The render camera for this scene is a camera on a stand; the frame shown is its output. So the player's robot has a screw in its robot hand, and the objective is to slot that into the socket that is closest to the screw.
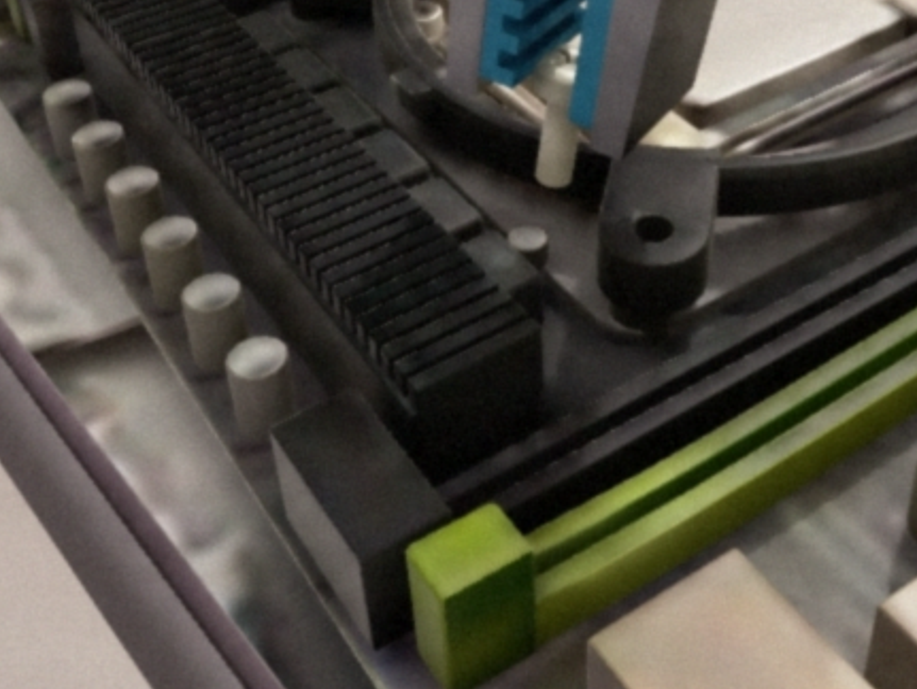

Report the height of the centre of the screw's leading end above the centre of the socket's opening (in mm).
1.9 mm
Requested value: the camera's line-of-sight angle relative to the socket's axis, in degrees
50 degrees
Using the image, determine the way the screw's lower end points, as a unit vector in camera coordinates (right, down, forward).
[-0.12, 0.83, 0.55]
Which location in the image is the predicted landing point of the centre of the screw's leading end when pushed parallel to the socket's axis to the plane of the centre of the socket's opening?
[553, 193]
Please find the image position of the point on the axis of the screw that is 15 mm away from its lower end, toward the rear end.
[572, 61]
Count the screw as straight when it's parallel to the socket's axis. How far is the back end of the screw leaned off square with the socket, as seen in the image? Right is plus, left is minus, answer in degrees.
9°
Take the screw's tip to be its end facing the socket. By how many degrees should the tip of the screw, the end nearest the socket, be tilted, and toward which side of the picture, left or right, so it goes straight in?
9° to the right
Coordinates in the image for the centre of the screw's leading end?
[552, 179]
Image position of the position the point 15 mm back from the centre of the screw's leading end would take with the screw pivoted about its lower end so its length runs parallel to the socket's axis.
[550, 63]
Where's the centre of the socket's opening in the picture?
[653, 227]
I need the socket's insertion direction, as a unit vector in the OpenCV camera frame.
[0.03, 0.82, 0.58]
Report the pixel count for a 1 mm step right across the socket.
9.6
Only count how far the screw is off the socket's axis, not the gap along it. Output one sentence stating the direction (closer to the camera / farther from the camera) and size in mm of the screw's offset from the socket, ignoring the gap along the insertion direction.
The screw is 5.6 mm farther from the camera.
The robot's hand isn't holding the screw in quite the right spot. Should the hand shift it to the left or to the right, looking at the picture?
It should shift it to the right.
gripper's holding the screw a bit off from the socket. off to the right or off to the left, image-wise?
to the left
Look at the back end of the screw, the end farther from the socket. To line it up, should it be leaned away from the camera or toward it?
Toward it
